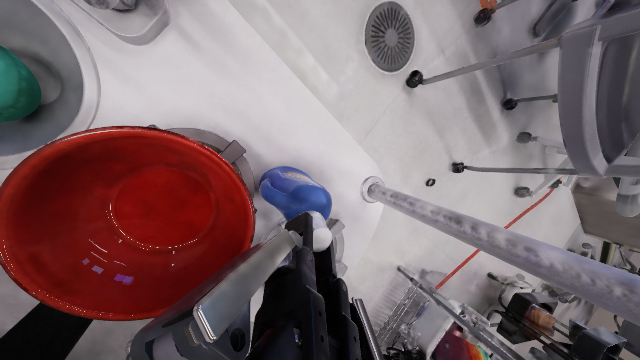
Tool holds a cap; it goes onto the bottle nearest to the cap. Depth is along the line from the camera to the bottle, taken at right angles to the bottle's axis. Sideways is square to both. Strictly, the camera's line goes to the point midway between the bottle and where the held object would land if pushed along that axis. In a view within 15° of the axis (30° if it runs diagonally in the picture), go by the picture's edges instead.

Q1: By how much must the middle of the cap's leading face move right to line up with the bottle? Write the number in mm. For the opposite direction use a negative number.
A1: 10.2
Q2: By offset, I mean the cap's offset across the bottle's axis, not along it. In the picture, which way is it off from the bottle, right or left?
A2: left
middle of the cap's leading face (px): [309, 225]
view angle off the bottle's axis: 31°
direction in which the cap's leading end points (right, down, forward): [-0.38, -0.25, 0.89]
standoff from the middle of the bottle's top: 14.4 mm
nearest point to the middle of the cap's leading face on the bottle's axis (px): [320, 219]
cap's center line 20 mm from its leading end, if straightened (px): [318, 236]
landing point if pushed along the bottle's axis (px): [303, 218]
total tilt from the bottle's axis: 2°
